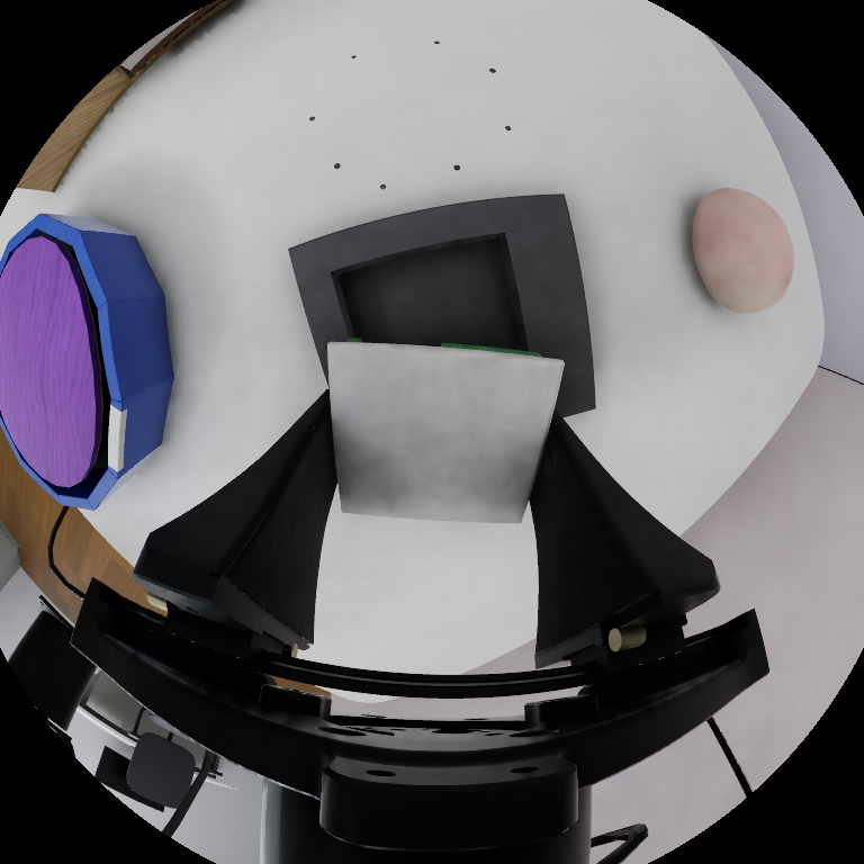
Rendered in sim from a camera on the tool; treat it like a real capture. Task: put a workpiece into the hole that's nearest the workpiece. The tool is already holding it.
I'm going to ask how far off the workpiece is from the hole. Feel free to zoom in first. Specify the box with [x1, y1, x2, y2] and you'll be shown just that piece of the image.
[140, 70, 670, 600]
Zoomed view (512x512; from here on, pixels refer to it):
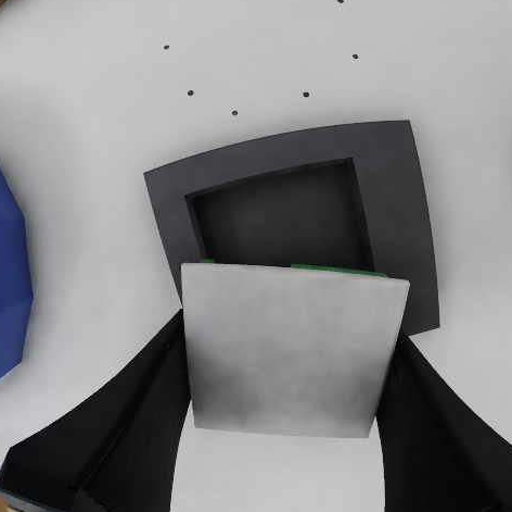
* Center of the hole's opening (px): (285, 238)
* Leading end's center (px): (288, 331)
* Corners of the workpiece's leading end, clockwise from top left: (202, 258), (384, 273), (359, 391), (207, 381)
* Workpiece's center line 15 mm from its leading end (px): (288, 353)
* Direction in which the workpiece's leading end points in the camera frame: [0.02, -0.49, 0.87]
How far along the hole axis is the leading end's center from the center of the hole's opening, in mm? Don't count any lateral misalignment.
Hard to tell from nearly end-on: roughly 4 to 16 mm. A look from the side would settle it.
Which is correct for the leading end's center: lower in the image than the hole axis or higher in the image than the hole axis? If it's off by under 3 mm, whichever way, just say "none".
Lower
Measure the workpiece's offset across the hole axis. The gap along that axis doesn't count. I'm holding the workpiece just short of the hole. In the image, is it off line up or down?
down
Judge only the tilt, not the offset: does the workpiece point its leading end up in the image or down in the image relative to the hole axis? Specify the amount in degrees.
7° up
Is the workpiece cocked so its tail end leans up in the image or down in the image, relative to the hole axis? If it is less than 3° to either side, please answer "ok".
Down
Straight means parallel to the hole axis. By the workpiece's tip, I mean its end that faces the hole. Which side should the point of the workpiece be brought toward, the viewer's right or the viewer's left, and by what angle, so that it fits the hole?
The viewer's left, 6°
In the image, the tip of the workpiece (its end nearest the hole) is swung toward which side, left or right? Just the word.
right
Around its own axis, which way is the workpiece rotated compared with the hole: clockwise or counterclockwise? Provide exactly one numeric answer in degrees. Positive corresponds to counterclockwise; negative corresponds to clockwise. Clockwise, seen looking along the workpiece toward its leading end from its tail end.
-17
